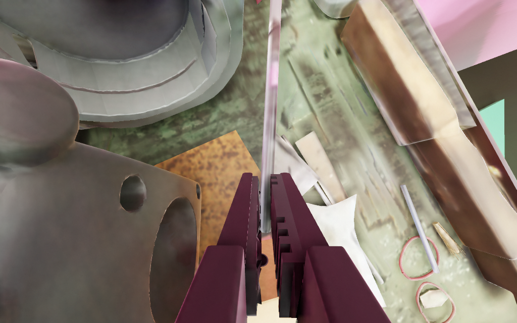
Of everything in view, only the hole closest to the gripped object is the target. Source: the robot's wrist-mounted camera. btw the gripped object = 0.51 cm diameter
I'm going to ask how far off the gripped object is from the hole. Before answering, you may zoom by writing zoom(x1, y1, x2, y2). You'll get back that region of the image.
zoom(190, 140, 360, 310)
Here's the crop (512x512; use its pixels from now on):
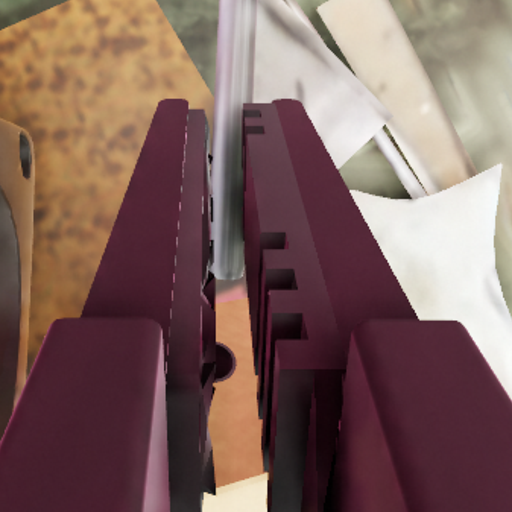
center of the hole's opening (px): x=212, y=360

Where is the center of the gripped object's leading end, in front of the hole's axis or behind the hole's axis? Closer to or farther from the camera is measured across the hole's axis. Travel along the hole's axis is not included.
in front

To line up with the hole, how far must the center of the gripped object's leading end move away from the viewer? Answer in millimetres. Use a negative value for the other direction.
3.3
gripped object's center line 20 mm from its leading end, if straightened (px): x=239, y=131
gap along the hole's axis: 18.1 mm
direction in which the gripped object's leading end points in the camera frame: [-0.05, 0.99, -0.09]
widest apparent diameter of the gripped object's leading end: 40 px
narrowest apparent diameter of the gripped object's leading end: 13 px
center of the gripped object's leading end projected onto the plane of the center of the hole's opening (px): x=213, y=381
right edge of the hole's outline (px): x=233, y=363
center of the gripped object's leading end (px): x=225, y=274

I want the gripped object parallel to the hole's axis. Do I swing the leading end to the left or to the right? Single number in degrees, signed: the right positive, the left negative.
-3

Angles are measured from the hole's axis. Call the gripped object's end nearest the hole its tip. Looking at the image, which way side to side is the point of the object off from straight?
Right

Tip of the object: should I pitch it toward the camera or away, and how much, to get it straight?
Away, 23°

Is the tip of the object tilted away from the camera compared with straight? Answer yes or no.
no

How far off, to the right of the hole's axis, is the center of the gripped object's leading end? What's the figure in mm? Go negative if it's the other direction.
0.5
